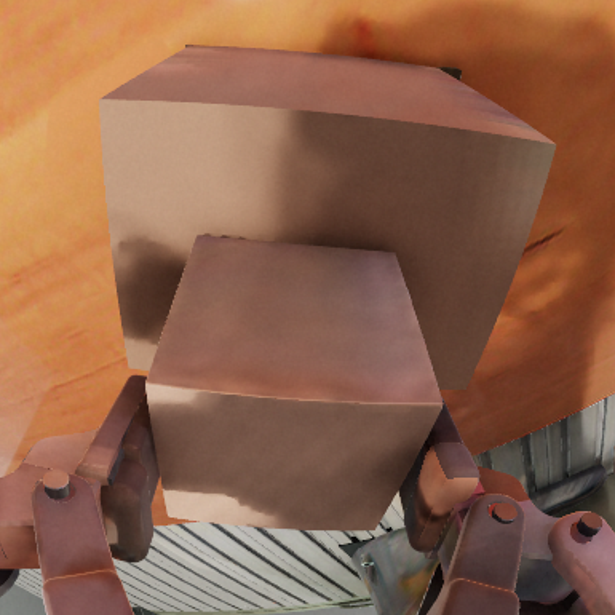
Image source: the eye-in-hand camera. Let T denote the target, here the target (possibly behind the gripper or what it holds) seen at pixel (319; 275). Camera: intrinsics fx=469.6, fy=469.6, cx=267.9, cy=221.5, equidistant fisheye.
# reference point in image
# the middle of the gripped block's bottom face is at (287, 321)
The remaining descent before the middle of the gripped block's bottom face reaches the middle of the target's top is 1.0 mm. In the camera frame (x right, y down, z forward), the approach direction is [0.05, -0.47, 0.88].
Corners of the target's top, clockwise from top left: (97, 98), (557, 143), (466, 389), (128, 368)
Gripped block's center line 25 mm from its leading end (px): (285, 377)
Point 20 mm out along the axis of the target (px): (323, 316)
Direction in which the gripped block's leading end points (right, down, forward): [0.05, -0.47, 0.88]
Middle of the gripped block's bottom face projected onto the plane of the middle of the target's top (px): (287, 319)

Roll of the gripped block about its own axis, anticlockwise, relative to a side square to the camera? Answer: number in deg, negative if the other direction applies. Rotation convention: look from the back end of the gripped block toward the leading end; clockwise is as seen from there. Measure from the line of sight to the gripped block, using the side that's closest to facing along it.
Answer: -4.7

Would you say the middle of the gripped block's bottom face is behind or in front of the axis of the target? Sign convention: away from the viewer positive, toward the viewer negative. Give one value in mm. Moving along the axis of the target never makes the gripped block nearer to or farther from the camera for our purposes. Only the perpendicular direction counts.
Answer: 17.0

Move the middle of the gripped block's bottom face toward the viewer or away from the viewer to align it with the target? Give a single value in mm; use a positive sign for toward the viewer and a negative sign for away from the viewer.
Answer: 17.0
